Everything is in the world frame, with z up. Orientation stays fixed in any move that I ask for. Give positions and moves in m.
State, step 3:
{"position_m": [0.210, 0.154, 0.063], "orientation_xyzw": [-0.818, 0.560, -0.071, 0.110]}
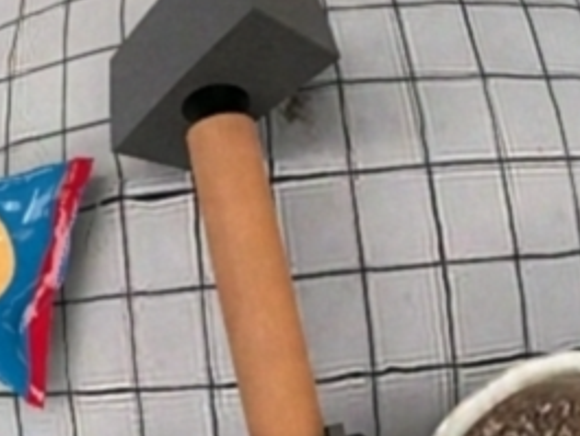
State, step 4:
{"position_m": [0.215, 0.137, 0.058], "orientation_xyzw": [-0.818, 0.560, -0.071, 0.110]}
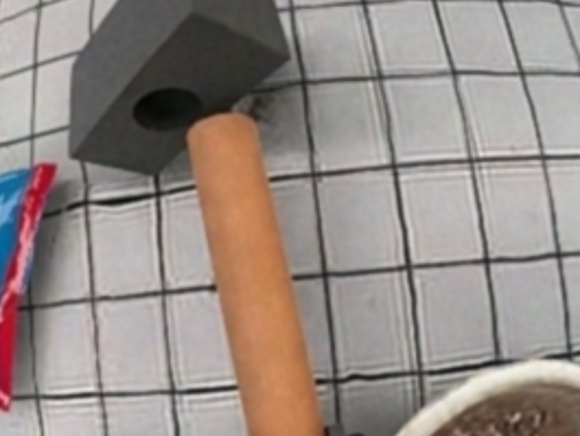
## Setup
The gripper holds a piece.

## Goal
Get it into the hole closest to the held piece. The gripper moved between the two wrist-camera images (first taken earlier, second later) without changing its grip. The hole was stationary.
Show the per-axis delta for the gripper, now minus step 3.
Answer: [0.005, -0.017, -0.005]
